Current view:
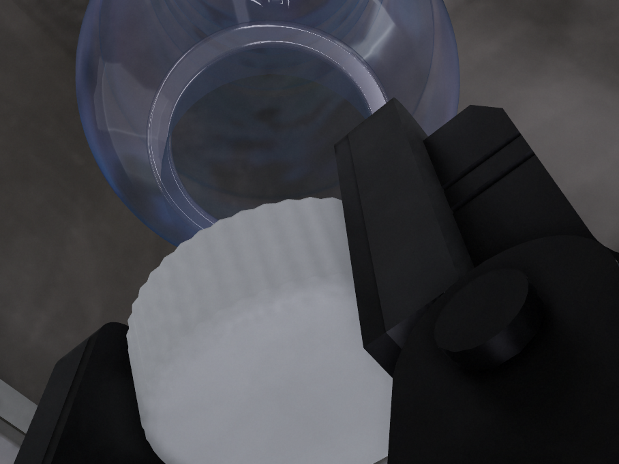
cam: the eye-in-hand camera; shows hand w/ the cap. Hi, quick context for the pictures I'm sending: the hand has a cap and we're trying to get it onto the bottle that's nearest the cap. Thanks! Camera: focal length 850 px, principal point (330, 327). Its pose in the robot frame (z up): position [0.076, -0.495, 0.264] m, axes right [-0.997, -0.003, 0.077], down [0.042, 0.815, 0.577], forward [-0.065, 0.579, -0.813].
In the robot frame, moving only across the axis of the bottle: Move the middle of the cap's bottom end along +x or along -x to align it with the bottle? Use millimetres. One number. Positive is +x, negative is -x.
1
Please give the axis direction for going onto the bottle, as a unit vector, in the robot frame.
[0.00, 0.00, -1.00]
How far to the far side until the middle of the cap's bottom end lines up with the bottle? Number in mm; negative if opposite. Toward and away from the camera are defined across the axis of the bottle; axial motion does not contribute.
-6
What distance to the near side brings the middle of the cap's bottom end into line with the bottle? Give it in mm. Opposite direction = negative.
6
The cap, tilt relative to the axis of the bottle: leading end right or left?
Left
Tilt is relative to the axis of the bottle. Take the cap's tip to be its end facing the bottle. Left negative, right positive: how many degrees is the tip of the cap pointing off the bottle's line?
-11°
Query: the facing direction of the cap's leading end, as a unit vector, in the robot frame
[0.19, -0.23, -0.95]
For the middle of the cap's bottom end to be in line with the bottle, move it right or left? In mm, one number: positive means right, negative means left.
0
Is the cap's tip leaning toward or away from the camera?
It's leaning toward the camera.
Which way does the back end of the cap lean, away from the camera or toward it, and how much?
Away from the camera, 14 degrees.
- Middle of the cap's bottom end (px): (286, 318)
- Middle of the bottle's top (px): (272, 149)
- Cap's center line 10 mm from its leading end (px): (311, 396)
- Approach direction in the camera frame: [-0.08, -0.58, 0.81]
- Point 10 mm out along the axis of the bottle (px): (274, 185)
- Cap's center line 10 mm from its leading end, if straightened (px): (290, 381)
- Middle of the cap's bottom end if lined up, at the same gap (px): (279, 268)
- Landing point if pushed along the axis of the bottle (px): (278, 193)
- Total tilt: 18 deg
